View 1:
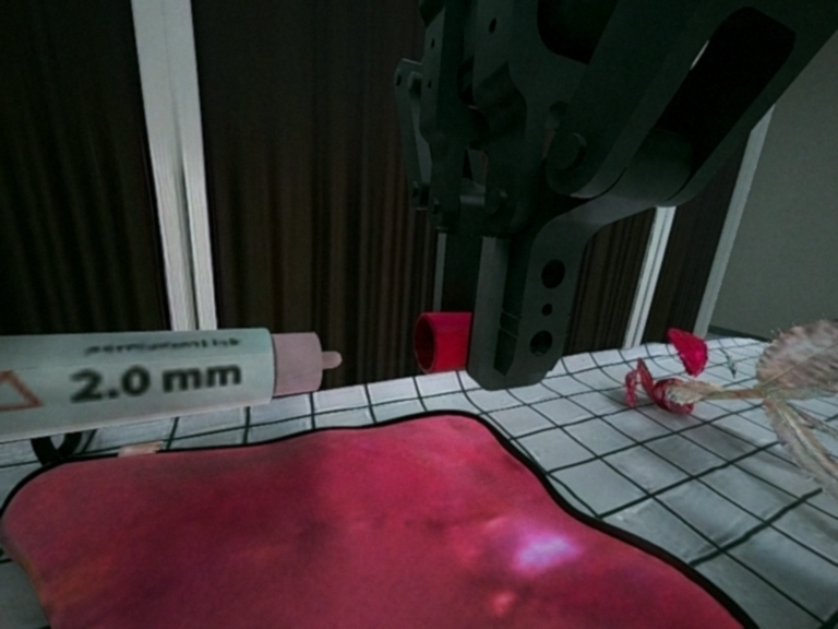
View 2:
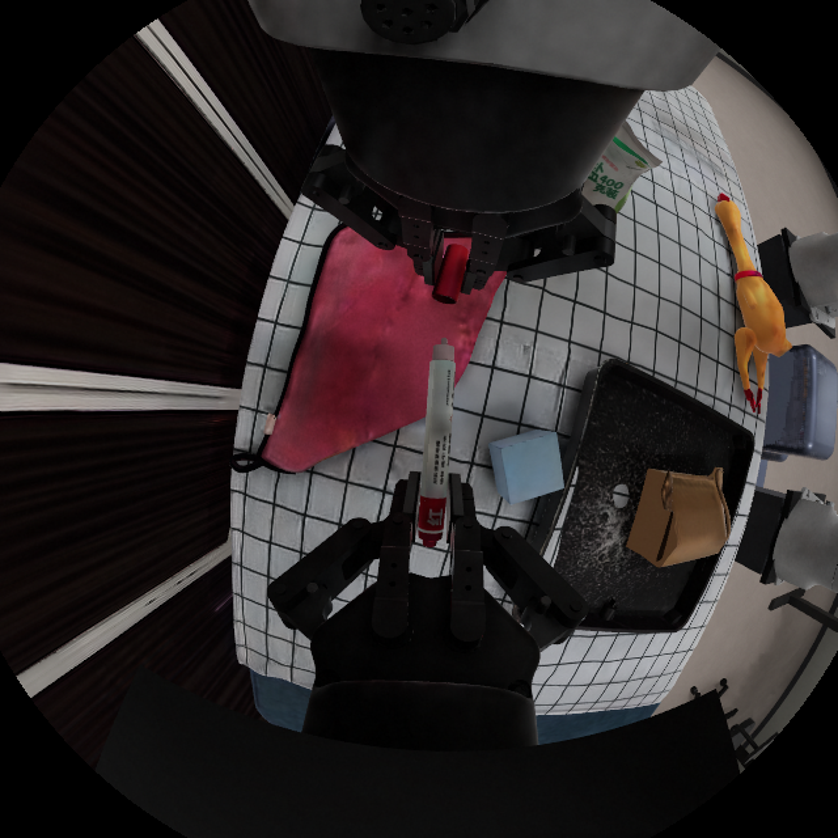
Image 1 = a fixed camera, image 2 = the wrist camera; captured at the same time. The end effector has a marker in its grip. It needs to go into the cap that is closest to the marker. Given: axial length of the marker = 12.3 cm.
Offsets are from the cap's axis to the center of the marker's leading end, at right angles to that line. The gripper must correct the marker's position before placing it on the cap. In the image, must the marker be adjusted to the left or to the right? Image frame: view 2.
To the left

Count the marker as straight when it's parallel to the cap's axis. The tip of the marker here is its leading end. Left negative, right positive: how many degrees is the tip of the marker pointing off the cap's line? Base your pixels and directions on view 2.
-11°

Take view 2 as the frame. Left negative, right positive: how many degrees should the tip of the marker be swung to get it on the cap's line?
11°

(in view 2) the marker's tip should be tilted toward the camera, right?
yes

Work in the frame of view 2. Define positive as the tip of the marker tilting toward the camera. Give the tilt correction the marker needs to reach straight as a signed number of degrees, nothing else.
5

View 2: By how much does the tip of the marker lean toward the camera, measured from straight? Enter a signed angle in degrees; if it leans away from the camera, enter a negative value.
-5°
